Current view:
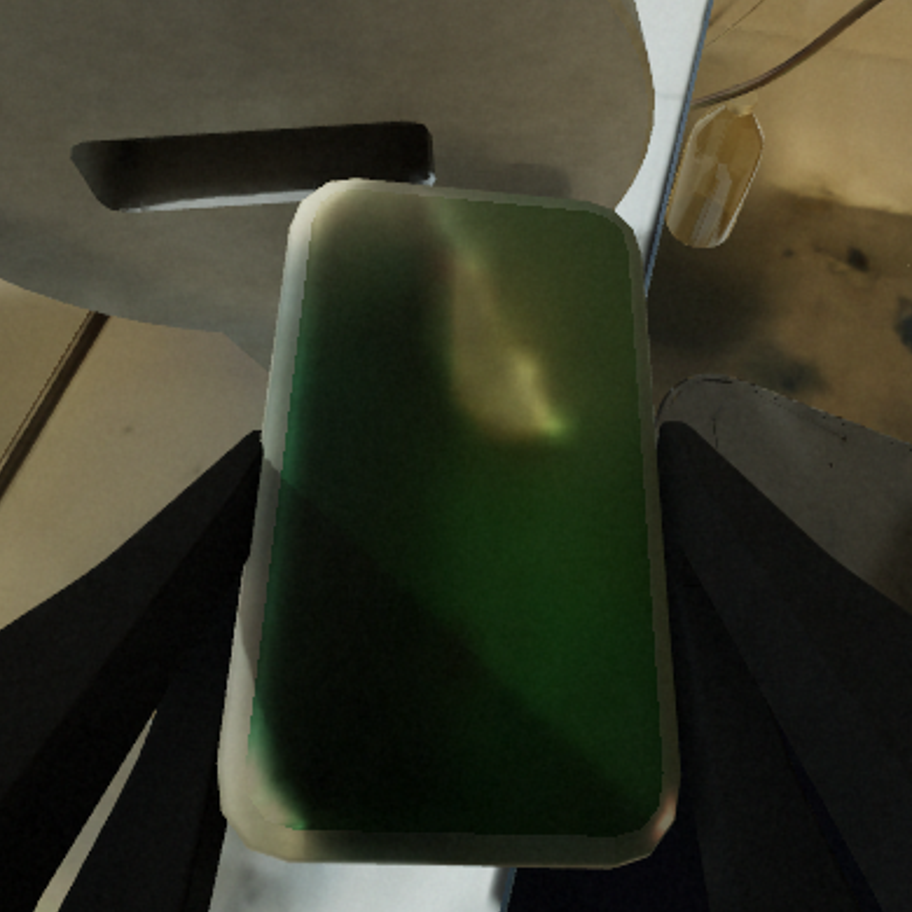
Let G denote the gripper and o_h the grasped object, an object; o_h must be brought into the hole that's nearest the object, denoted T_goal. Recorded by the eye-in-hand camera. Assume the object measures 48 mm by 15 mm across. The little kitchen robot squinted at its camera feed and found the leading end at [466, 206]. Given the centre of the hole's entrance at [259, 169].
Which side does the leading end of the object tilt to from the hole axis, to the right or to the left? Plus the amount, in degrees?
4.9° right
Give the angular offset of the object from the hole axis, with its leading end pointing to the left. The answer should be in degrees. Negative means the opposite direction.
-4.9
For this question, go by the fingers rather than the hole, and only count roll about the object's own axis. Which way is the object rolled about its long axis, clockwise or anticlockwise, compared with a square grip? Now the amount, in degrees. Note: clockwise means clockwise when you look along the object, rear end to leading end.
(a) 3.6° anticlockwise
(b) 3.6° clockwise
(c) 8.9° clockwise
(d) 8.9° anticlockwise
c
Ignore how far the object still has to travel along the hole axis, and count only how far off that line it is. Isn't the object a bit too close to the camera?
Yes
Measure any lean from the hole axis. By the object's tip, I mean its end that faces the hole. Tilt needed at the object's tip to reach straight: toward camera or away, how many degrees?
Away, 5.5°
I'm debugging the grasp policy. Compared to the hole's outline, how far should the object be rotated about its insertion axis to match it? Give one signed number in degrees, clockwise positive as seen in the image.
-9.6°
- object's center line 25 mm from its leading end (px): [461, 377]
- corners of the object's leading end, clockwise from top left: [323, 168], [619, 197], [592, 239], [322, 214]
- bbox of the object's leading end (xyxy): [322, 168, 619, 239]
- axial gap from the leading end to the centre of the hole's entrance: 8.6 mm
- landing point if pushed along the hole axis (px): [462, 157]
